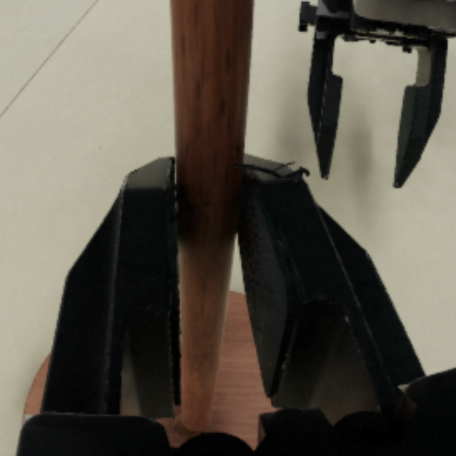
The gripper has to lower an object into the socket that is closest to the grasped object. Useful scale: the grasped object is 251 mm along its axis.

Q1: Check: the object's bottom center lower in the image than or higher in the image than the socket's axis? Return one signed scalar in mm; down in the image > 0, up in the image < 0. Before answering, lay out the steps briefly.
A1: Bottom at [196, 419], socket at [188, 423]
Gap along the axis ≈ 2.6 mm
Pushed straight in, it lands at [196, 420]
Its miss has a component of 2.6 px up in the image
Scale that way ≈ 2.09 px/mm
Offset = 2.6 / 2.09 = 1.2 mm
So: -1.2
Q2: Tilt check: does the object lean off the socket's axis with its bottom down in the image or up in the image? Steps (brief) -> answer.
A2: Bottom at [196, 419]
50 mm back along its center line: [199, 380]
If it were straight, that would be at [199, 387]
The difference has a component of 6.1 px up in the image
At about 2.63 px/mm, that's 6.1 / 2.63 = 2.3 mm
Its tail end leans asin(2.3 / 50) = 3° that way, so its bottom points down in the image
So: Down
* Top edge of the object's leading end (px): [196, 406]
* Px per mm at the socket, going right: 2.4
